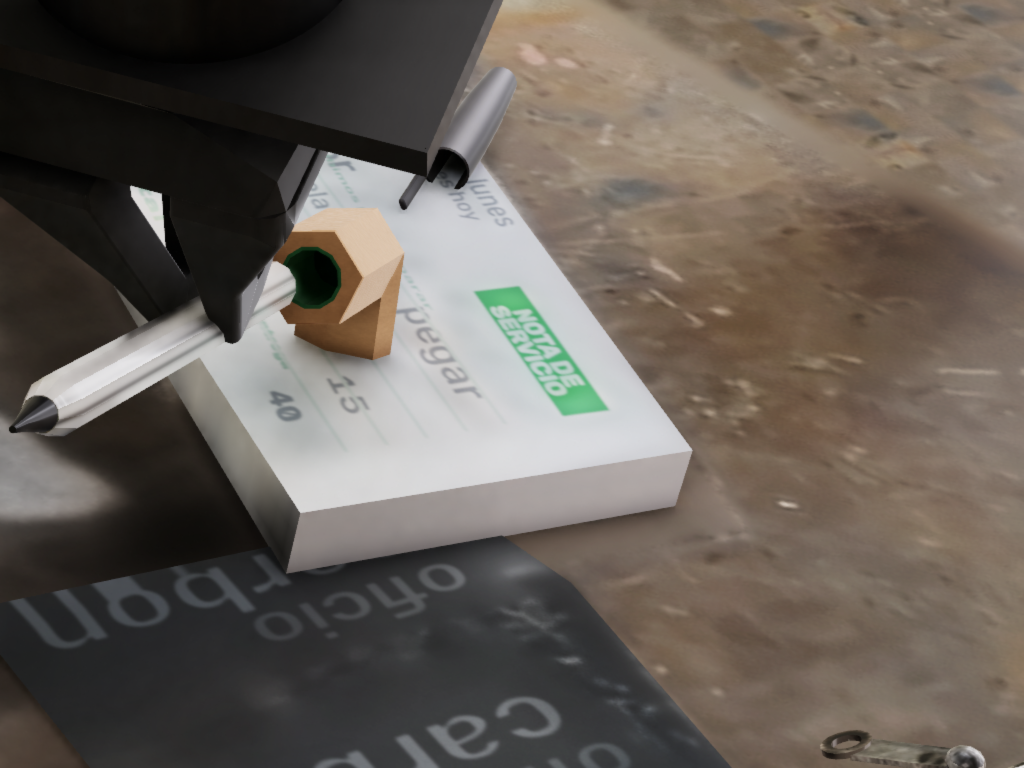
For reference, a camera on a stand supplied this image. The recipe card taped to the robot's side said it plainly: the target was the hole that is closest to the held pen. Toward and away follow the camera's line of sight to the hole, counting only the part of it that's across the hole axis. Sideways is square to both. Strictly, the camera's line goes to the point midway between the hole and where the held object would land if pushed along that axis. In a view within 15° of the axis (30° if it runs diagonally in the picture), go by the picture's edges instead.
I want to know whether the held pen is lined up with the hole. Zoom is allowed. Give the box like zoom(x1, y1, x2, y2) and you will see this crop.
zoom(190, 180, 360, 350)
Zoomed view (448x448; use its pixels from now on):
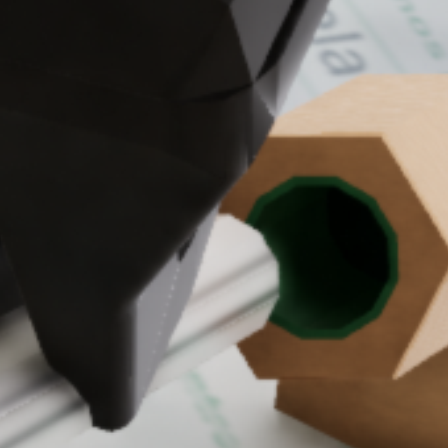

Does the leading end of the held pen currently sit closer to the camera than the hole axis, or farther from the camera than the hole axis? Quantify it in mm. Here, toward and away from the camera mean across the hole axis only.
5.5 mm farther

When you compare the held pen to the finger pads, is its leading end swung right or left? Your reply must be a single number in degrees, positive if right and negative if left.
0
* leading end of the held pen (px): (215, 279)
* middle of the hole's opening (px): (318, 257)
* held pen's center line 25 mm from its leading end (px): (123, 330)
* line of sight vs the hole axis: 17°
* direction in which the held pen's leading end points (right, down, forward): [0.20, -0.17, 0.96]
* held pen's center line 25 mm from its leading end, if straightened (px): (122, 331)
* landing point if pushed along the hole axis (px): (242, 264)
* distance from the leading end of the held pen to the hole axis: 6.0 mm
